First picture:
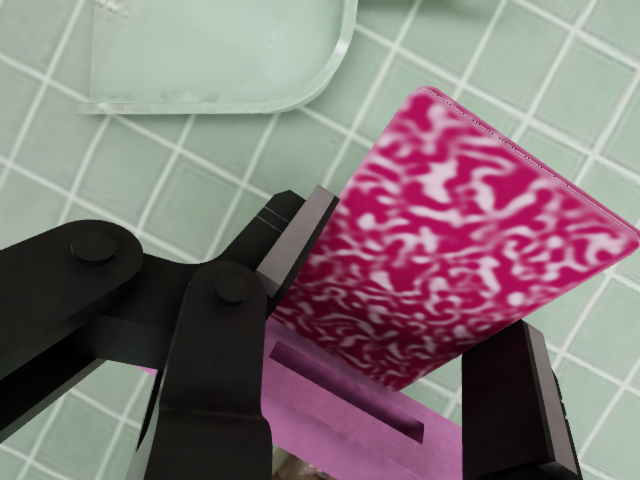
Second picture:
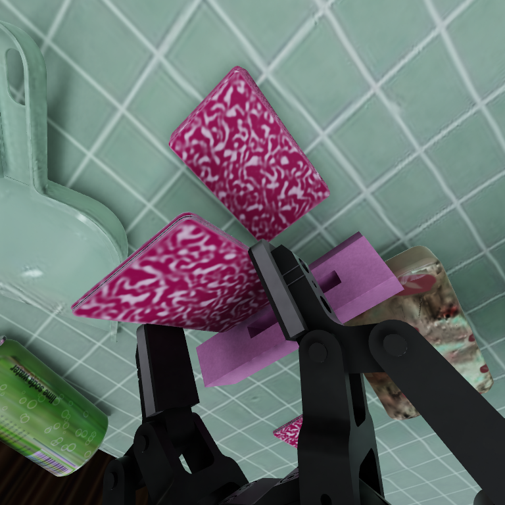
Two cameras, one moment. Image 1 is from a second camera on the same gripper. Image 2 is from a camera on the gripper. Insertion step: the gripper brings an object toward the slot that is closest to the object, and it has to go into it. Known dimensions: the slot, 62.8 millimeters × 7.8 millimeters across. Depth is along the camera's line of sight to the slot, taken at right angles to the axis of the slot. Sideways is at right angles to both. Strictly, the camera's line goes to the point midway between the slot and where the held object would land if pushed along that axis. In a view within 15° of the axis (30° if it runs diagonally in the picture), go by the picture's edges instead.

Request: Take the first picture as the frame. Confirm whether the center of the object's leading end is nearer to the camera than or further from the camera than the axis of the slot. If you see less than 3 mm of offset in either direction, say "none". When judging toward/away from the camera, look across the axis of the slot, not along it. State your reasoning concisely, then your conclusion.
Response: The first picture: leading end at [328, 350], slot at [348, 391]
The second picture: leading end at [261, 307], slot at [290, 306]
Let g be the gap along the axis, d the offset away from the first picture's camera, and s the offset downward in the first picture
s ≈ -14.8 mm
In the first picture it looks 2.9 mm out along the axis: 0.6 g + 0.79 d + 0.07 s = 2.9
In the second picture it looks 5.9 mm across the axis (down is positive): -0.93 d - 0.37 s = 5.9
Solving: g = 7.2 mm, d = -0.5 mm
So: none
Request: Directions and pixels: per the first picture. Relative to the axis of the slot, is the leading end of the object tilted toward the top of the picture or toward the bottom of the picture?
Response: up
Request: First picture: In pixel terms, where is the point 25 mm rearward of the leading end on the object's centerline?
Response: [366, 317]
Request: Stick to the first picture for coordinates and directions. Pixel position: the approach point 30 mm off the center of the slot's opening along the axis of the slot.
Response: [394, 351]
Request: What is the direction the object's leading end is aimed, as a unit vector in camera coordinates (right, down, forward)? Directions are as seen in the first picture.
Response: [-0.45, 0.62, 0.64]
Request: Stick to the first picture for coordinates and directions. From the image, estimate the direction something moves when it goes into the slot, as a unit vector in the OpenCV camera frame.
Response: [-0.41, 0.67, 0.61]
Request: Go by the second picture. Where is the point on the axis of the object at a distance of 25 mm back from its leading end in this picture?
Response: [236, 300]
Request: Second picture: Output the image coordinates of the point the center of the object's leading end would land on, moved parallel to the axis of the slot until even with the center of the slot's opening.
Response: [267, 309]
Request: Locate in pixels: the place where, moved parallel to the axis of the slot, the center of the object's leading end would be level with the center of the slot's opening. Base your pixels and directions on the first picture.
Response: [320, 359]
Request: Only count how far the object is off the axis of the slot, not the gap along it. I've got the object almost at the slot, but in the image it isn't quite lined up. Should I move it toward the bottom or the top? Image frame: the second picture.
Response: top
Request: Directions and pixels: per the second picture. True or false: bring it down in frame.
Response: False
